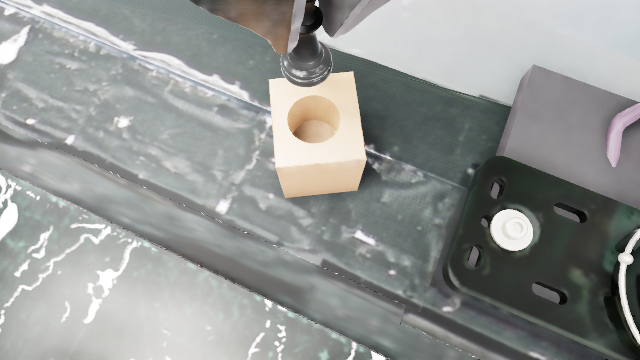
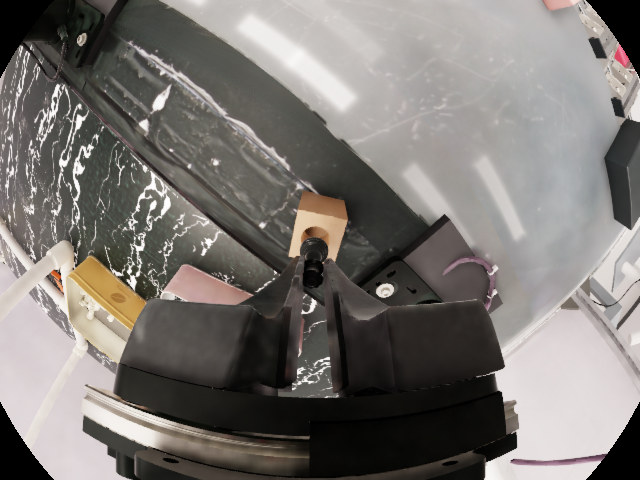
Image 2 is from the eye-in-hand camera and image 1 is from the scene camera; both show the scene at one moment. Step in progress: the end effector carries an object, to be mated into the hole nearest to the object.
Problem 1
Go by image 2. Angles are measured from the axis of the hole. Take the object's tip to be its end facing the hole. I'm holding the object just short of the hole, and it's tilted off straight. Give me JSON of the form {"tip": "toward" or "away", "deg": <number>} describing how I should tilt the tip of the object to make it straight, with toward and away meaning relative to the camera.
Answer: {"tip": "toward", "deg": 4}
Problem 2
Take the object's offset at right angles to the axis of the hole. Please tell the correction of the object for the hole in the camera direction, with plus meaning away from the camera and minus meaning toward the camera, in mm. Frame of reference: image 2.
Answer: +7.9 mm
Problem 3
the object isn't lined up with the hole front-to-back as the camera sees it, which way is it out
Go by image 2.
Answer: forward, toward the camera
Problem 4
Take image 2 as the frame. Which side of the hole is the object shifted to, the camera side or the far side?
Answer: The camera side, 7.9 mm.
